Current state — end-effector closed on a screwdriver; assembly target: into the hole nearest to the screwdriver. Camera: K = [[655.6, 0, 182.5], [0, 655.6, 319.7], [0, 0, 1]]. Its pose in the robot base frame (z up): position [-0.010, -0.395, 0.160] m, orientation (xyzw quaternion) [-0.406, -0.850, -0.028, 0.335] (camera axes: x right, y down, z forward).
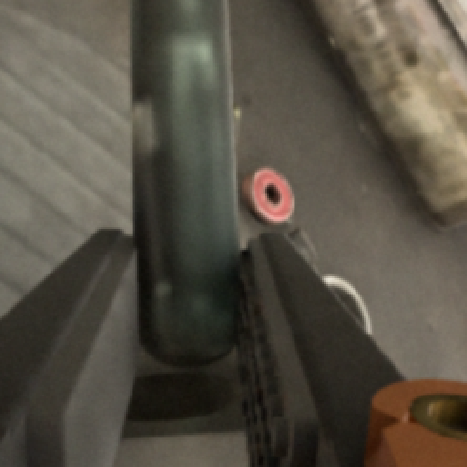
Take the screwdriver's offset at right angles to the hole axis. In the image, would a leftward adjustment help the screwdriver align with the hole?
Yes
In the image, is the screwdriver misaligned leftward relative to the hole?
No
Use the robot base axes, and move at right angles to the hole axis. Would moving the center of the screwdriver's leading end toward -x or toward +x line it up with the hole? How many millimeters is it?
8.3 mm +x
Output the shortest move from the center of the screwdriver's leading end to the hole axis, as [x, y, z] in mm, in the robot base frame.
[8.3, -3.2, 3.1]
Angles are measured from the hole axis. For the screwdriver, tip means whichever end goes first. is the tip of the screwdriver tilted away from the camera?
yes
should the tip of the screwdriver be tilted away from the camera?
no
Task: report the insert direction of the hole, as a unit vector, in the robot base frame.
[0.46, 0.77, -0.44]
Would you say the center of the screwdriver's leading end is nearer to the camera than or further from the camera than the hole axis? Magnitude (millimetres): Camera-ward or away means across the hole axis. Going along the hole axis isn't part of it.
8.4 mm further
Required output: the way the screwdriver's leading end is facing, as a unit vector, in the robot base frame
[0.42, 0.78, -0.47]
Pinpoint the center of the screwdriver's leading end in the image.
(191, 365)
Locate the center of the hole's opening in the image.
(167, 395)
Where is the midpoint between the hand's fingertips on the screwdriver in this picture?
(189, 298)
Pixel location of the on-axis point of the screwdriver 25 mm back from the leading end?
(182, 219)
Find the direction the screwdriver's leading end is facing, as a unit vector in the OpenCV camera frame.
[0.06, 0.92, 0.38]
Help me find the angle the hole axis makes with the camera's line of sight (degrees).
64
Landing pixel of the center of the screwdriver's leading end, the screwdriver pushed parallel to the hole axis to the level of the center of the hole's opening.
(191, 372)
